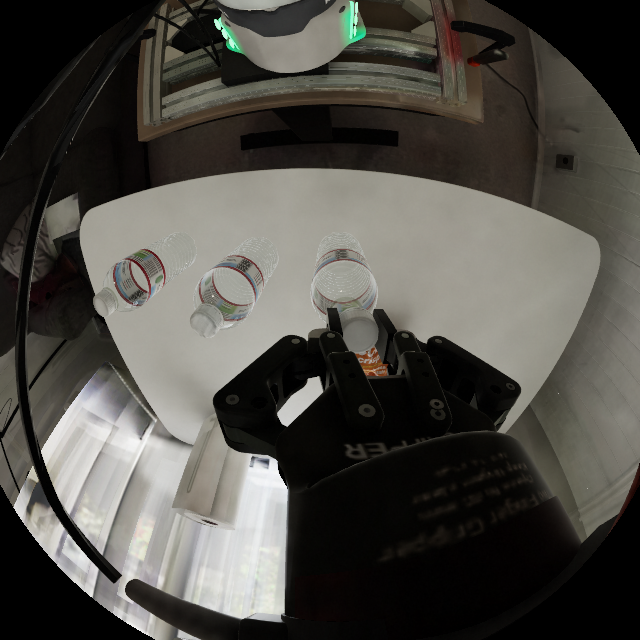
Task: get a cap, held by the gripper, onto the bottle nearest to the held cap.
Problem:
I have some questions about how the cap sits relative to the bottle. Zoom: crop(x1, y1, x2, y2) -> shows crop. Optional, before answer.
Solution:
crop(310, 240, 420, 350)
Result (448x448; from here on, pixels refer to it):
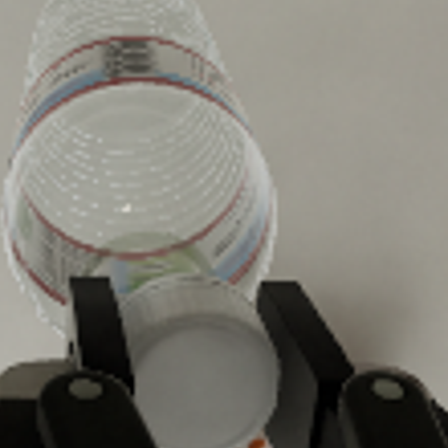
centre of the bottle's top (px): [147, 299]
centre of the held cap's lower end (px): [183, 349]
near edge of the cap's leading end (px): [175, 273]
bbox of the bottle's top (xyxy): [74, 234, 219, 360]
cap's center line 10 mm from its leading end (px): [192, 378]
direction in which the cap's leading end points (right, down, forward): [-0.02, -0.44, 0.90]
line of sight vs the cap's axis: 29.0°
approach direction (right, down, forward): [0.05, -0.53, 0.84]
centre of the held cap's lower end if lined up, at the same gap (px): [155, 400]
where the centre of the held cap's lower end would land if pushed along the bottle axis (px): [170, 253]
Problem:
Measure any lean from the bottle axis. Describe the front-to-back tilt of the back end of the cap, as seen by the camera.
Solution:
Leaning toward the camera
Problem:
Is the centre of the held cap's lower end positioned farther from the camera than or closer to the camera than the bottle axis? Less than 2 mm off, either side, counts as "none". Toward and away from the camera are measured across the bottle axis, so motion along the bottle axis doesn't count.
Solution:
closer
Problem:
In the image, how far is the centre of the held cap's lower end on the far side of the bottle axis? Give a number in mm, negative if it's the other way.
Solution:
-10
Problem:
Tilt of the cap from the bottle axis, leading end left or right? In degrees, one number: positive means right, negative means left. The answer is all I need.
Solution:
-4.8
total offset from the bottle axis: 12 mm
